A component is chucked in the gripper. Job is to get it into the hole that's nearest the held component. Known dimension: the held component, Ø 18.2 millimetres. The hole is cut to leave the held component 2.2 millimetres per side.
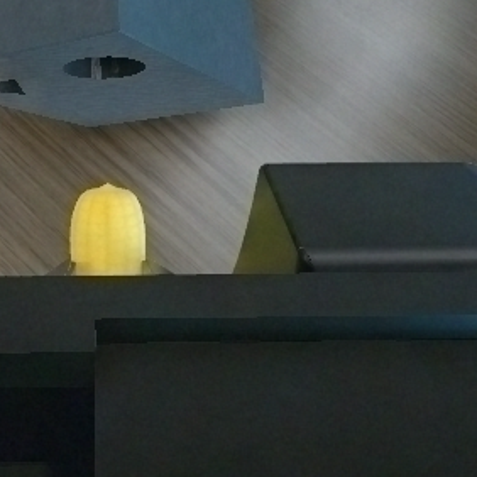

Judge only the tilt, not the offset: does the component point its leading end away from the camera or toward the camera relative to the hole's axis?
Toward
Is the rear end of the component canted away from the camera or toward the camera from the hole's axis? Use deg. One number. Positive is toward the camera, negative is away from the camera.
-12
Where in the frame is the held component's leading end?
[107, 182]
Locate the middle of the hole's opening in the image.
[104, 68]
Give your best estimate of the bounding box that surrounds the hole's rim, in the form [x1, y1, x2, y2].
[62, 56, 145, 78]
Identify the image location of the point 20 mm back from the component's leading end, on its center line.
[108, 271]
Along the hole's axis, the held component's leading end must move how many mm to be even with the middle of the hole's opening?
29.5 mm
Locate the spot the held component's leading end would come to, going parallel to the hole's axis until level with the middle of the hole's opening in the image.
[104, 65]
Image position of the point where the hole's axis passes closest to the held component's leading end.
[106, 184]
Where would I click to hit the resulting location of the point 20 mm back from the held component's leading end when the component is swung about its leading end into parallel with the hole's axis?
[109, 274]
